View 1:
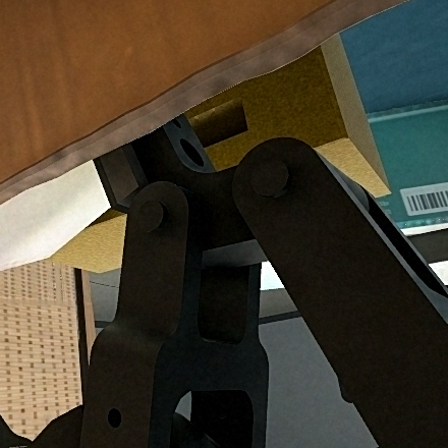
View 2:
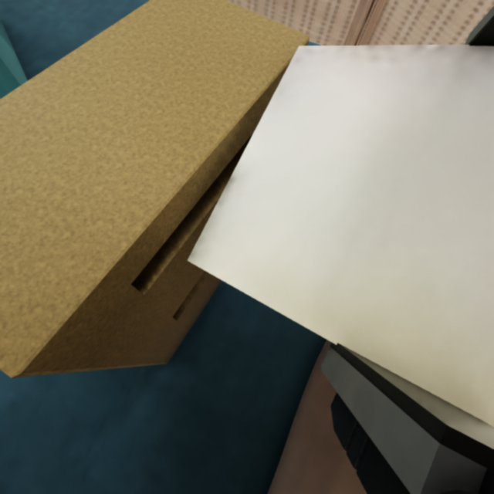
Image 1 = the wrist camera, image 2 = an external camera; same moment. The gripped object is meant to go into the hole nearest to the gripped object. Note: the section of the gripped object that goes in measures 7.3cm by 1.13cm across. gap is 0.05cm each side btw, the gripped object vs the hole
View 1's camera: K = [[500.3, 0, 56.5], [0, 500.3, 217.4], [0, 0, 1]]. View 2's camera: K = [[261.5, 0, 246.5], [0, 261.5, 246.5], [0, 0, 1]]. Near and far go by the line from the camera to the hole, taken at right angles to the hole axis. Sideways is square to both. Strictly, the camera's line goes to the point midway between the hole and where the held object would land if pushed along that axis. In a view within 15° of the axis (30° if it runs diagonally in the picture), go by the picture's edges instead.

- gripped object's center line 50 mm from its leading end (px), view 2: (442, 206)
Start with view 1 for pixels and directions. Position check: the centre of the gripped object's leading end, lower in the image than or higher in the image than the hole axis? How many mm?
lower, 16.2 mm
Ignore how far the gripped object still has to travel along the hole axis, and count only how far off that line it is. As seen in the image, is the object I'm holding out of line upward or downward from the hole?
downward
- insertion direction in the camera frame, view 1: [0.67, 0.22, 0.71]
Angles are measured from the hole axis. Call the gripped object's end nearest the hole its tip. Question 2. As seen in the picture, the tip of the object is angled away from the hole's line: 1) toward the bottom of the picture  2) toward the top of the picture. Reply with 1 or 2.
2
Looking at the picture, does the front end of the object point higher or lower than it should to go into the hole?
higher
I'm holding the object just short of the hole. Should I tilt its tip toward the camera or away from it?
Toward the camera.
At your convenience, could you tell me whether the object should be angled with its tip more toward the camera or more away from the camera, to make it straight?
Toward
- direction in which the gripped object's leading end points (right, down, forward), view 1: [0.59, -0.09, 0.80]
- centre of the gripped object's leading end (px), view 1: (106, 190)
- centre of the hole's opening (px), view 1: (142, 156)
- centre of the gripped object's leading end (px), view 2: (252, 159)
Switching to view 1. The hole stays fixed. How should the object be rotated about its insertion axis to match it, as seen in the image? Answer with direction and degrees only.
clockwise 18 degrees
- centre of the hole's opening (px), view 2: (212, 196)
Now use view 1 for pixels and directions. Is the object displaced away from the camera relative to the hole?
Yes
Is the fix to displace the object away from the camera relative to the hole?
No
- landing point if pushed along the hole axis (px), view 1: (118, 196)
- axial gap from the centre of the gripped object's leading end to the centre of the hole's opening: 7.3 mm
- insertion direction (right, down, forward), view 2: [-0.86, -0.49, 0.14]
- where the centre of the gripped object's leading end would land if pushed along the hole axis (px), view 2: (231, 148)
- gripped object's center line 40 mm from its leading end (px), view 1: (33, 197)
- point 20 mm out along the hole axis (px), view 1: (107, 137)
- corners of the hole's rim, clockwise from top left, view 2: (268, 114), (263, 140), (144, 295), (130, 284)
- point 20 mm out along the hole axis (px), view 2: (264, 225)
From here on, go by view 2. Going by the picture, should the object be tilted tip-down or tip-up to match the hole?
tip-up
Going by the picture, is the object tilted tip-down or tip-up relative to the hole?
tip-down
